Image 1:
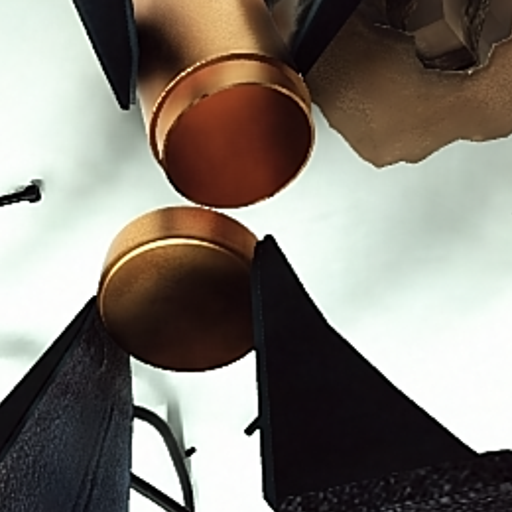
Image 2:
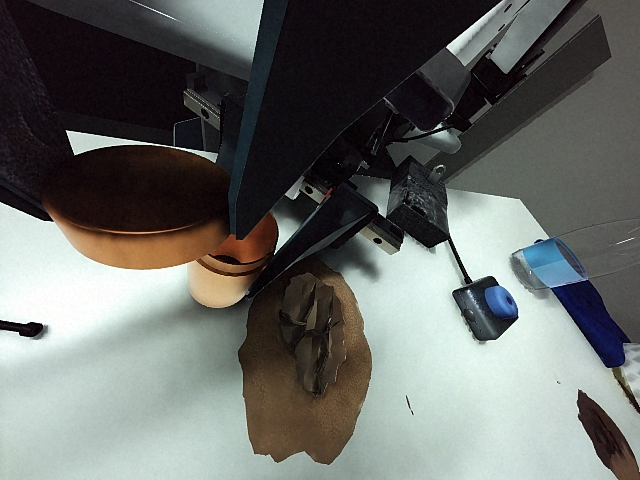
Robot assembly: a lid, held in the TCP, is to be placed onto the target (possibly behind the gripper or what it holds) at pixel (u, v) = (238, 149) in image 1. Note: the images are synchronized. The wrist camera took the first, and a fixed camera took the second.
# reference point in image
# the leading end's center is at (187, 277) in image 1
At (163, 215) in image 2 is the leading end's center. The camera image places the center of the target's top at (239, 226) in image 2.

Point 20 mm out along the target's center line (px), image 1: (262, 216)
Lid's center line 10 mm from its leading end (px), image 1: (184, 309)
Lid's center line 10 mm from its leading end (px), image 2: (155, 181)
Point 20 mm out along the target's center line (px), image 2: (250, 192)
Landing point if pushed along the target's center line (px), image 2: (168, 242)
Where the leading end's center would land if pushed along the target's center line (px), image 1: (175, 226)

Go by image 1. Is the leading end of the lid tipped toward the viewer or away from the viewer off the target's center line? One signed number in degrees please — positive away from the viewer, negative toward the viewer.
12

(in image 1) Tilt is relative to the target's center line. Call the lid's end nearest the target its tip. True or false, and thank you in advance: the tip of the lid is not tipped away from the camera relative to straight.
False

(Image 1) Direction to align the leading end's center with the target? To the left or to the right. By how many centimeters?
1.7 cm right

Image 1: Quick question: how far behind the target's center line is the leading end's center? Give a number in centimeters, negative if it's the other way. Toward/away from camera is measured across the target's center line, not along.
1.5

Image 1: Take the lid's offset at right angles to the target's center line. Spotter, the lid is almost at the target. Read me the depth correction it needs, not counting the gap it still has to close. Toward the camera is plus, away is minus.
+15 mm

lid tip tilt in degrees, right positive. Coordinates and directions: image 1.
11

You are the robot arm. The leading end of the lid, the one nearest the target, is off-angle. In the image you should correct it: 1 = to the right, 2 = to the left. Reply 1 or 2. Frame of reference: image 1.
2

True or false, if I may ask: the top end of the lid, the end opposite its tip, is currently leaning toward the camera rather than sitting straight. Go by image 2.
False

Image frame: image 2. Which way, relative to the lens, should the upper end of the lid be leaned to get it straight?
Toward the lens

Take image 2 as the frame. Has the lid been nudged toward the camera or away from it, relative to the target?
Toward it

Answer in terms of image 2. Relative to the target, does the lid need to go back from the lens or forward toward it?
Back from the lens, 9 mm.
